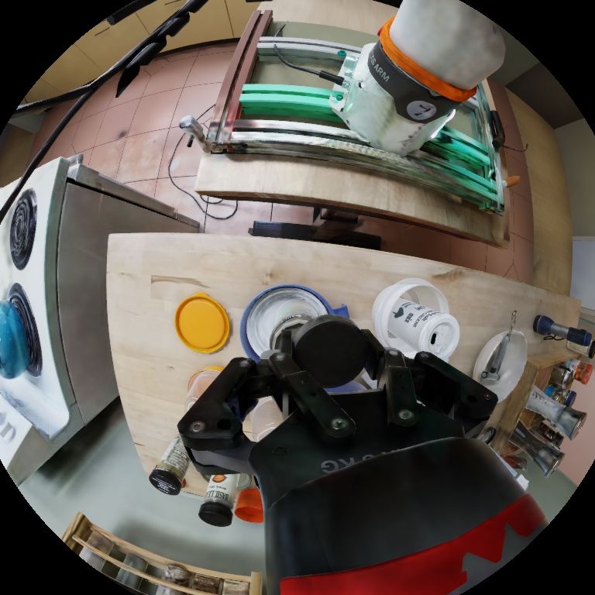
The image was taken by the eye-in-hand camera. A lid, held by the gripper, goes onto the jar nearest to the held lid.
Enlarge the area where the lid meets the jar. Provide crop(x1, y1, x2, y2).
crop(260, 270, 420, 430)
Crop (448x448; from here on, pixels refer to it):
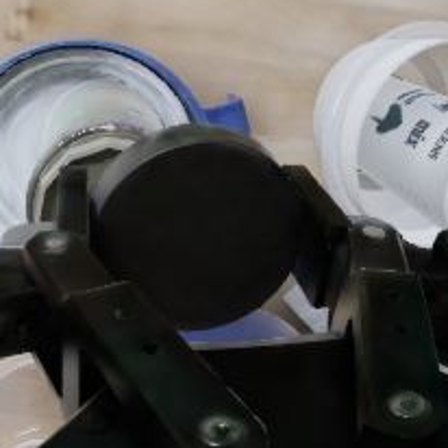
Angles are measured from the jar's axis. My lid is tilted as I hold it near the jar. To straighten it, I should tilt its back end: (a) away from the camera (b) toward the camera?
b
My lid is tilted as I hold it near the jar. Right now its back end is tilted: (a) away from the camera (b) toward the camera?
a
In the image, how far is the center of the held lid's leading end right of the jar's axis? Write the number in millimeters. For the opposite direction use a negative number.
19.2
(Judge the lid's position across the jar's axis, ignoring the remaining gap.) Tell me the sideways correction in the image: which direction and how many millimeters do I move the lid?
Left, 19.2 mm
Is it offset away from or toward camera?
Toward
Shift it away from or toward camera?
Away
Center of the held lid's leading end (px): x=191, y=220
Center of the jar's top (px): x=113, y=220
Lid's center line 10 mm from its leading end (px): x=199, y=238
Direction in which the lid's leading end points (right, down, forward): [-0.06, -0.23, 0.97]
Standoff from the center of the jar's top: 20.1 mm
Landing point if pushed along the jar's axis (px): x=179, y=194
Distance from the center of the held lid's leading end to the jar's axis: 19.3 mm
